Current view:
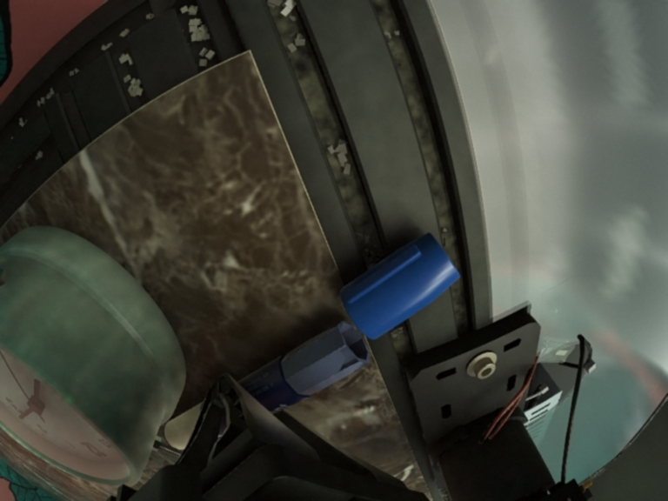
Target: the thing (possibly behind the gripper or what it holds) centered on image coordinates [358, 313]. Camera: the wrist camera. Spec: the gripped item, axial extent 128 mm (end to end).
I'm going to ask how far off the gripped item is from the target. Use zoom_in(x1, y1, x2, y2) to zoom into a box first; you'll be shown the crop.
zoom_in(230, 250, 450, 470)
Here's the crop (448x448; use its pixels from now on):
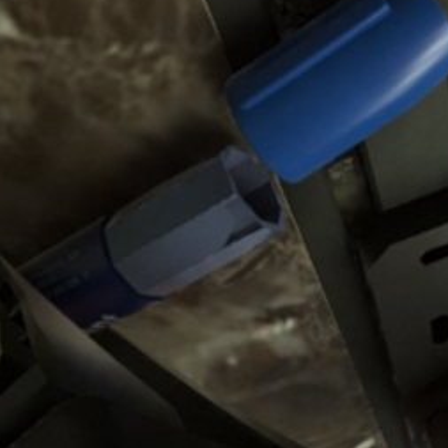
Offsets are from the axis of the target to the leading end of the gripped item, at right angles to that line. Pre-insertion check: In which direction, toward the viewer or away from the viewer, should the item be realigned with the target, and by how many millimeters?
Toward the viewer, 2.1 mm
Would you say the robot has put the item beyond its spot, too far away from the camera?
Yes
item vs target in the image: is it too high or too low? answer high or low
low
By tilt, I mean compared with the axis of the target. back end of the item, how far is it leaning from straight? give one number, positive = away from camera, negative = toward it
+2°
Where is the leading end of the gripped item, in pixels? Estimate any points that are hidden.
[254, 186]
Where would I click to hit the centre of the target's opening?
[262, 130]
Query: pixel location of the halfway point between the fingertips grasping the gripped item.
[25, 300]
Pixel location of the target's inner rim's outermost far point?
[276, 124]
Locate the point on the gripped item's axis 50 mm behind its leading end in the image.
[61, 295]
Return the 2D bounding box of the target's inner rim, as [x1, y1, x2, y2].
[227, 83, 295, 179]
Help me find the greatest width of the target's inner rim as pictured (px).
113 px
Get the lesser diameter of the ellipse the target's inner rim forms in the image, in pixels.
33 px
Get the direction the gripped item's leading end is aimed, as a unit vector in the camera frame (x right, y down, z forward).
[0.77, -0.58, -0.26]
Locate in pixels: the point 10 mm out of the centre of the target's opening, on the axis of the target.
[215, 161]
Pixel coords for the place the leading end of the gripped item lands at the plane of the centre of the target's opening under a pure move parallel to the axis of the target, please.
[288, 164]
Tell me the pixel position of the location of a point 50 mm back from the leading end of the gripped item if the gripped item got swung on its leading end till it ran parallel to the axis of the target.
[57, 297]
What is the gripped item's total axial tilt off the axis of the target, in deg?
2°
